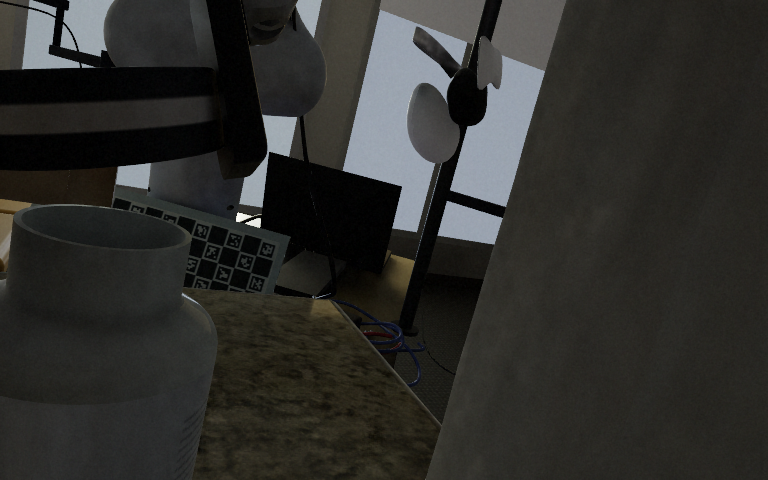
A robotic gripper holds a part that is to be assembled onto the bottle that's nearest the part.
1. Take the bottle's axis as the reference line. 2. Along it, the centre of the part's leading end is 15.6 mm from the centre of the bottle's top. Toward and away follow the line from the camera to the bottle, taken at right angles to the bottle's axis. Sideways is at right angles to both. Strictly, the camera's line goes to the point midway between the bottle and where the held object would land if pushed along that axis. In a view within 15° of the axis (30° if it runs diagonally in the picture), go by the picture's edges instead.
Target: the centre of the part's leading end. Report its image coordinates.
(114, 152)

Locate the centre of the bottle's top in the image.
(109, 225)

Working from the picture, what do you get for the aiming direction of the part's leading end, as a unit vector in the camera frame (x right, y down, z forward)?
[0.03, 0.95, 0.30]

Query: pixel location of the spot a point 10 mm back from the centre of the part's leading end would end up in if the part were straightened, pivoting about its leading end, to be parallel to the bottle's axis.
(122, 98)

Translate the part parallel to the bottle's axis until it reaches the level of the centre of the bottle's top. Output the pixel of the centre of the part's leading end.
(102, 233)

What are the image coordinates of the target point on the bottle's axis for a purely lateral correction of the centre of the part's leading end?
(120, 149)

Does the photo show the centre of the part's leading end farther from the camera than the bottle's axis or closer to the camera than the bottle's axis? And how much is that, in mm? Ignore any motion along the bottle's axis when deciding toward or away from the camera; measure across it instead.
6.5 mm closer

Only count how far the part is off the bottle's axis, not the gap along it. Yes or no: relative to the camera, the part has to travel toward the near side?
No

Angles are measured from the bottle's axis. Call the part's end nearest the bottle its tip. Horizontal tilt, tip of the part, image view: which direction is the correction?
Left

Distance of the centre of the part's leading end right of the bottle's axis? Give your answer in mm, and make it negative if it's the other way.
-1.0
